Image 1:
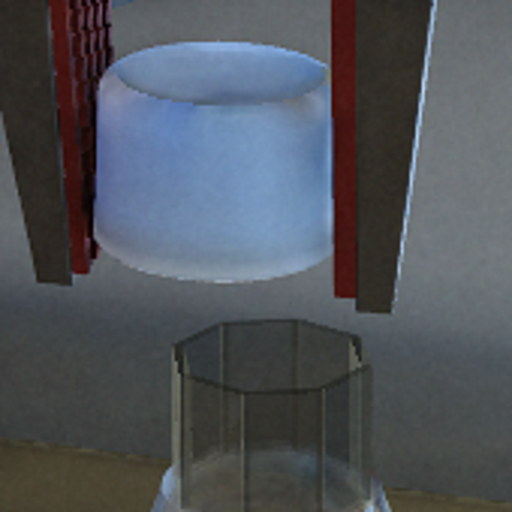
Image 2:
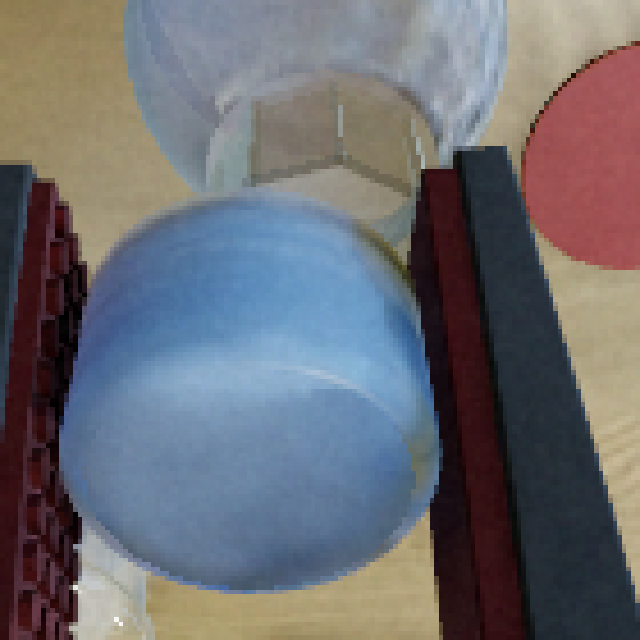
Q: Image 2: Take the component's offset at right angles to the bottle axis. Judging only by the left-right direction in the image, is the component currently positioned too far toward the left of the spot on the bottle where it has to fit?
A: Yes
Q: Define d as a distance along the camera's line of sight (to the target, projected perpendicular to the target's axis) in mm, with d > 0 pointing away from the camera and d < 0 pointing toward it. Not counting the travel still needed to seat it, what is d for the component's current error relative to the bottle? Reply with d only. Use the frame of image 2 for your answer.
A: -2
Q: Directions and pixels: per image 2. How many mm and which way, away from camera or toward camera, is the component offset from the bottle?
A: 2 mm toward the camera.
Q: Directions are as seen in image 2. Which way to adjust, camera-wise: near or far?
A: Far.
